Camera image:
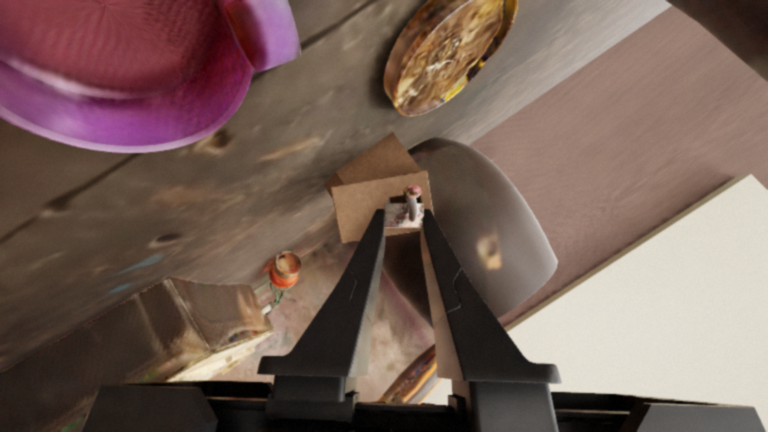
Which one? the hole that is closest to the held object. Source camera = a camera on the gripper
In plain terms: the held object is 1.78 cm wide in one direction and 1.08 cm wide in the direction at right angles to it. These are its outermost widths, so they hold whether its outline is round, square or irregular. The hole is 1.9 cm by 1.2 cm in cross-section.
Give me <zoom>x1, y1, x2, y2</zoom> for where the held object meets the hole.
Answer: <zoom>360, 160, 500, 300</zoom>
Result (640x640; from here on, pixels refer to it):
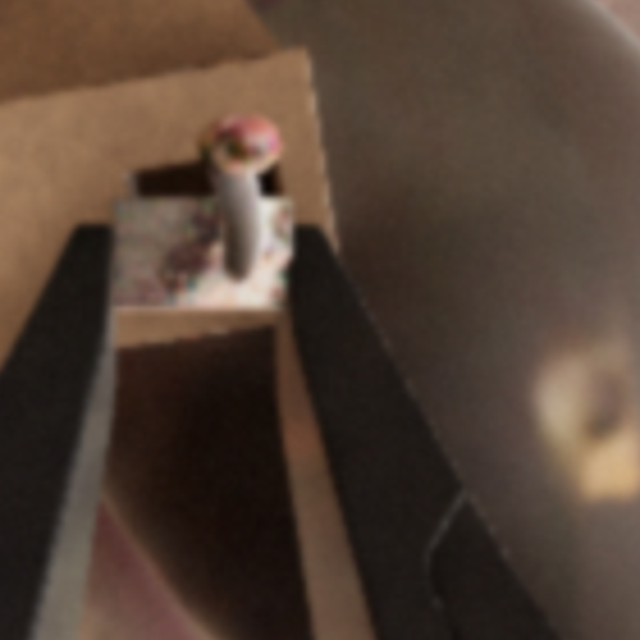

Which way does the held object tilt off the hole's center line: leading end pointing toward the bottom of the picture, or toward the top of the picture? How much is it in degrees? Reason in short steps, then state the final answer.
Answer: Leading end at (197, 259)
50 mm back along its center line: (238, 204)
If it were straight, that would be at (198, 364)
The difference has a component of 157.0 px toward the top of the picture
At about 14.29 px/mm, that's 157.0 / 14.29 = 11.0 mm
Its back end leans asin(11.0 / 50) = 13° that way, so its leading end points toward the bottom of the picture
Answer: down, 13°

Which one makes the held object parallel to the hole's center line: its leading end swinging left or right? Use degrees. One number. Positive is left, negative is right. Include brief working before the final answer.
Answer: Leading end at (197, 259)
50 mm back along its center line: (238, 204)
If it were straight, that would be at (198, 364)
The difference has a component of 38.5 px right
At about 14.53 px/mm, that's 38.5 / 14.53 = 2.6 mm
Its back end leans asin(2.6 / 50) = 3° that way, so its leading end points left
Answer: -3

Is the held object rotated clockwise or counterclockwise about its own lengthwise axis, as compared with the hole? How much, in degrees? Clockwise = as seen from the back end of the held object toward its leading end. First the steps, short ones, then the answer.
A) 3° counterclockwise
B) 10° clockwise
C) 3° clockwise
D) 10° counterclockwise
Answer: Across its leading end, its midline runs from (113, 259) to (281, 260)
Matched to the hole, that would run from (114, 273) to (279, 246)
So it's rolled about 10° clockwise
Answer: B

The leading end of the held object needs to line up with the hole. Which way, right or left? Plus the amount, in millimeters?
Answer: right, 1.4 mm

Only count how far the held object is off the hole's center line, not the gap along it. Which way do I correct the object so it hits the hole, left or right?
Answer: right

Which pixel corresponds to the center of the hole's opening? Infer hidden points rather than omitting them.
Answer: (207, 207)

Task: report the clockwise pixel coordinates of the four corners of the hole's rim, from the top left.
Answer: (124, 172), (276, 147), (291, 242), (140, 266)

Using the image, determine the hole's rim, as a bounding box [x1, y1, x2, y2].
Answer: [124, 147, 291, 266]

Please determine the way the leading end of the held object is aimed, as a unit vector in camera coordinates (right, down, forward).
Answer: [0.01, 0.08, 1.00]

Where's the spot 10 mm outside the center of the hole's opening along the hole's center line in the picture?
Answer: (208, 216)

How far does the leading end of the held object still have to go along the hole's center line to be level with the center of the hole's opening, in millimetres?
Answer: Hard to tell when looking along the axis: roughly 15 to 32 mm. A side view would help.

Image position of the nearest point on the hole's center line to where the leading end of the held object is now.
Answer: (210, 232)

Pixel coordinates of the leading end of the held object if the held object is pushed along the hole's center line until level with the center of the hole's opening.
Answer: (196, 231)
